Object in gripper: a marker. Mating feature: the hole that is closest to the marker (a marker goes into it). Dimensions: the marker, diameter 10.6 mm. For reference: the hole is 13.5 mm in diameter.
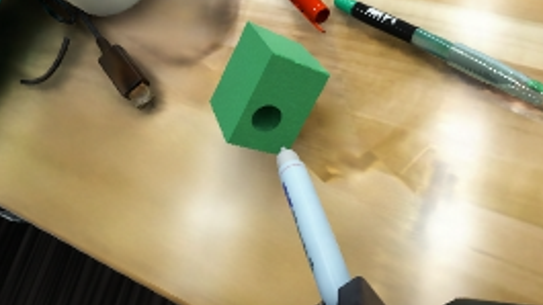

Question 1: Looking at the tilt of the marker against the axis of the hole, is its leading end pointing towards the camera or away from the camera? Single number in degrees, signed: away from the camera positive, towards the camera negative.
-2
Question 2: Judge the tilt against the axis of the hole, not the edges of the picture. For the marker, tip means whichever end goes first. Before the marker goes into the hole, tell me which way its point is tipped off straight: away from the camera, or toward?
Toward
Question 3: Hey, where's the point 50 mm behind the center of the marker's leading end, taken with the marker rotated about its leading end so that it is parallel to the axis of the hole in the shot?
(330, 229)
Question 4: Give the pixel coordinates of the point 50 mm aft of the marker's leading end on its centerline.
(318, 240)
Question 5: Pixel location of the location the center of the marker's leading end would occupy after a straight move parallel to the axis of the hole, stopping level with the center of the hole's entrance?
(268, 122)
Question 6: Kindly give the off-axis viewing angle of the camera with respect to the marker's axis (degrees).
41°
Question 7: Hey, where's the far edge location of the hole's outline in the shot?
(273, 129)
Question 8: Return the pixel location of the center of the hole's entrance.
(266, 118)
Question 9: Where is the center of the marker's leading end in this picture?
(282, 147)
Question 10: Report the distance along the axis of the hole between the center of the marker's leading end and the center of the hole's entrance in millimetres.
21.0 mm
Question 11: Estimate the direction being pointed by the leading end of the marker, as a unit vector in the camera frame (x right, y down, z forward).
[-0.39, -0.57, 0.72]
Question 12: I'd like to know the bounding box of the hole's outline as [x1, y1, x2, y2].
[251, 105, 281, 131]
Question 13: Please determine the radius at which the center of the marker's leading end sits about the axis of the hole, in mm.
2.1 mm
